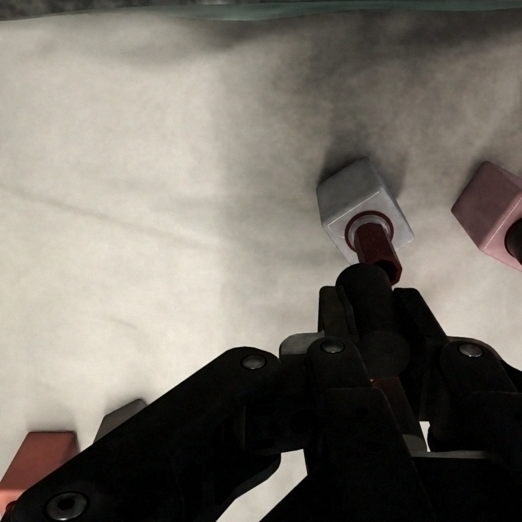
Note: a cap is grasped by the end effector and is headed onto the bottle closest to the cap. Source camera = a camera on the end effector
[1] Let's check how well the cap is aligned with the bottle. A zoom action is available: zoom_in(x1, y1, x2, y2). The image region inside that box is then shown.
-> zoom_in(250, 200, 430, 380)
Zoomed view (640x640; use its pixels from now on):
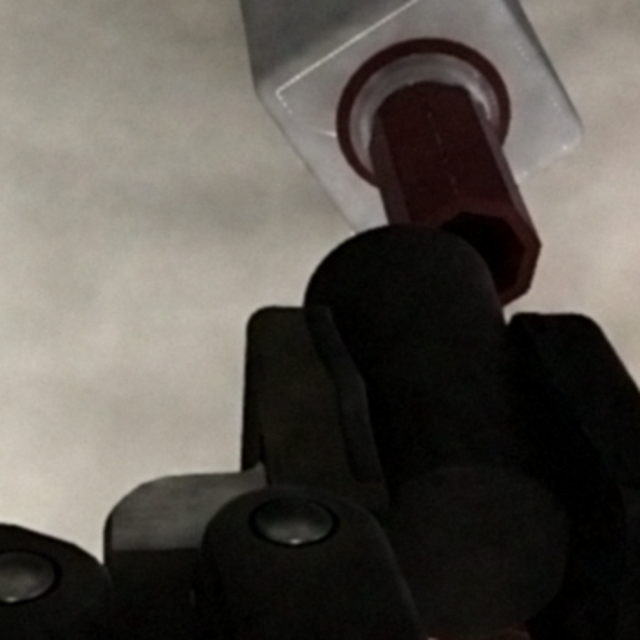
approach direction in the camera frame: [0.03, -0.44, 0.90]
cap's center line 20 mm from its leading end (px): x=431, y=438
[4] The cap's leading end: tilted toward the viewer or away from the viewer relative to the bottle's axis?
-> toward
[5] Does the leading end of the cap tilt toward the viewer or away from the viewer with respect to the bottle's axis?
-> toward
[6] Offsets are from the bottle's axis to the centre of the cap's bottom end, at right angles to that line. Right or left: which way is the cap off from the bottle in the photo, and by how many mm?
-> Left, 7.4 mm
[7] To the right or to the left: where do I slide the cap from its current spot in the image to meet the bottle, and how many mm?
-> To the right, 7.4 mm
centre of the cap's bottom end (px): x=397, y=304
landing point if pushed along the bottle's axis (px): x=388, y=266
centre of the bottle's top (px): x=471, y=258
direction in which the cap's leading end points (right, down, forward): [0.02, -0.50, 0.87]
